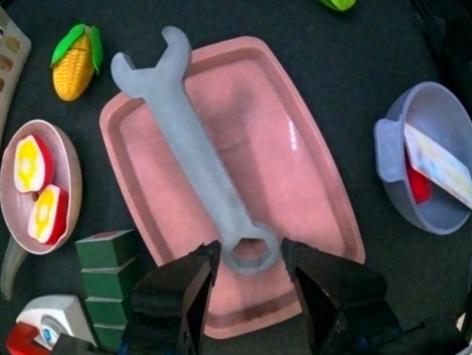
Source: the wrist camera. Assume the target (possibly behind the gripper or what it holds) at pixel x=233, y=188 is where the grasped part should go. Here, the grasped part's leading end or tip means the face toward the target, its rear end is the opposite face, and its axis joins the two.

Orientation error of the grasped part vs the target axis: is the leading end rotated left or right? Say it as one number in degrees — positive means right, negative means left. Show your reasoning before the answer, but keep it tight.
Leading end at (202, 165)
10 mm back along its center line: (200, 169)
If it were straight, that would be at (200, 163)
The difference has a component of 0.3 px right
At about 1.86 px/mm, that's 0.3 / 1.86 = 0.2 mm
Its rear end leans asin(0.2 / 10) = 1° that way, so its leading end points left
So: -1
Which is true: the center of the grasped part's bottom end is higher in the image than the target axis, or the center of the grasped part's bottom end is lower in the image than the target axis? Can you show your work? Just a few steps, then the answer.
Leading end at (202, 165), target at (233, 188)
Gap along the axis ≈ 25.7 mm
Pushed straight in, it lands at (208, 168)
Its miss has a component of 19.8 px toward the top of the picture
Scale that way ≈ 1.46 px/mm
Offset = 19.8 / 1.46 = 13.6 mm
So: higher
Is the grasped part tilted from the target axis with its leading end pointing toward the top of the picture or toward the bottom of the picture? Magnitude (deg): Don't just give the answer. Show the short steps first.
Leading end at (202, 165)
10 mm back along its center line: (200, 169)
If it were straight, that would be at (200, 163)
The difference has a component of 6.4 px toward the bottom of the picture
At about 1.88 px/mm, that's 6.4 / 1.88 = 3.4 mm
Its rear end leans asin(3.4 / 10) = 20° that way, so its leading end points toward the top of the picture
So: 20° up
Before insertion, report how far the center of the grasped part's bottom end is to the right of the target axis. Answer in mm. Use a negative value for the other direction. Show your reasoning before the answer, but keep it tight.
Leading end at (202, 165), target at (233, 188)
Gap along the axis ≈ 25.7 mm
Pushed straight in, it lands at (208, 168)
Its miss has a component of 25.5 px left
Scale that way ≈ 1.46 px/mm
Offset = 25.5 / 1.46 = 17.5 mm
So: -17.5
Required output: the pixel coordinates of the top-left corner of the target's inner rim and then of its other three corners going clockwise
(102, 115), (257, 39), (364, 262), (212, 336)
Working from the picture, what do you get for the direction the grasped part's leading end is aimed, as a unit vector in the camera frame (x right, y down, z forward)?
[-0.05, -0.38, 0.92]
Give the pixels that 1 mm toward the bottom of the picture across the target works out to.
1.5
